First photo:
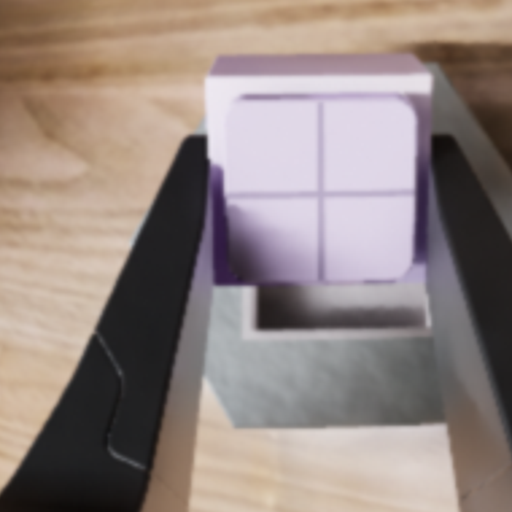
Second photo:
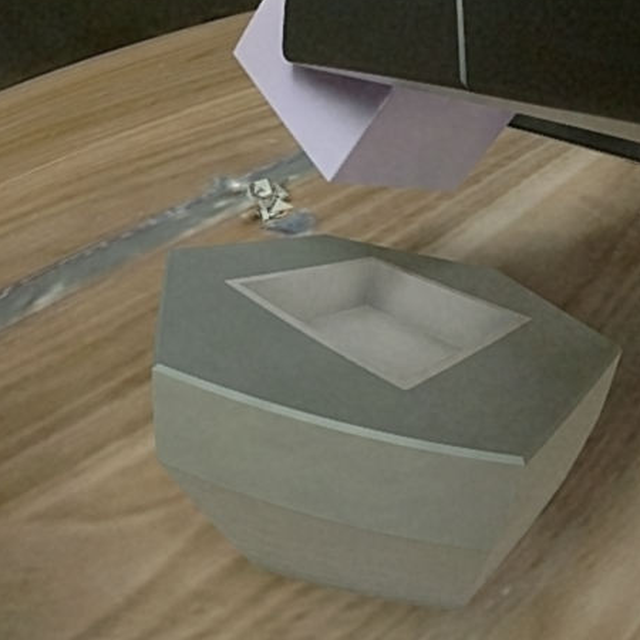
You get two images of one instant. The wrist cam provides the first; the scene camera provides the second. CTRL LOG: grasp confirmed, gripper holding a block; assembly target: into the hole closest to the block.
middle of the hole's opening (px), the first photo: (339, 240)
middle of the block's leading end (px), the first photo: (315, 149)
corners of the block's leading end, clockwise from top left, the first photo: (216, 54), (413, 52), (409, 236), (222, 240)
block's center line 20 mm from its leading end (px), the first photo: (320, 186)
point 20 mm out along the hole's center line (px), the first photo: (339, 226)
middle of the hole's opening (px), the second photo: (384, 304)
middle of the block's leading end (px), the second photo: (345, 124)
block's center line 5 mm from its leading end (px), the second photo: (362, 100)
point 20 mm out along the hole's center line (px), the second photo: (405, 187)
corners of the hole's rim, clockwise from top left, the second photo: (239, 283), (373, 260), (519, 317), (402, 379)
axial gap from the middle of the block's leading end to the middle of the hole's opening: 28.0 mm
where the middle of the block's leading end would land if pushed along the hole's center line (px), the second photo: (320, 284)
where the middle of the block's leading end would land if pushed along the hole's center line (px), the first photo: (320, 182)
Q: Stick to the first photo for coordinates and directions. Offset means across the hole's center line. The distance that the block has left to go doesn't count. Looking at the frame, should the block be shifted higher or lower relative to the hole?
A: Lower
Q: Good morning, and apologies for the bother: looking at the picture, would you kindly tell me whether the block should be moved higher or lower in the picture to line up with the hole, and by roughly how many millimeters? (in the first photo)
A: Lower, by 11.6 mm
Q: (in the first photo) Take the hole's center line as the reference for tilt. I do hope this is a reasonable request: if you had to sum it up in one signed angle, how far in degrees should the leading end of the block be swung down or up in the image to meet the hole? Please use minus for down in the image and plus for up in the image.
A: -29°
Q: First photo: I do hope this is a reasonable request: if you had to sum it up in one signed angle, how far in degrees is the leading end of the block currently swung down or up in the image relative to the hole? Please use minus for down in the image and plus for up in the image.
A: +29°
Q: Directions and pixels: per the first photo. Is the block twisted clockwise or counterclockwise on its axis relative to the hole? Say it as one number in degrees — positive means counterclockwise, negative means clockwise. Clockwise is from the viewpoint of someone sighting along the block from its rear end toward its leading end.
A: 0
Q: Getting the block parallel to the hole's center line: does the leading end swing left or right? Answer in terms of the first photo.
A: right
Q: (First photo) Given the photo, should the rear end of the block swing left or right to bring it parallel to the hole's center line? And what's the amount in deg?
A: left, 4 degrees
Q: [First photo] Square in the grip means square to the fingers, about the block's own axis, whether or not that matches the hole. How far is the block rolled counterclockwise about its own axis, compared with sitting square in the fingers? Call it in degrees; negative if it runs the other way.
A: 0
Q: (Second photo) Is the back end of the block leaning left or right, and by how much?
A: Right, 24°
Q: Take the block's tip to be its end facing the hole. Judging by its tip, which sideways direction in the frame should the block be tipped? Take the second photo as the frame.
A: Right
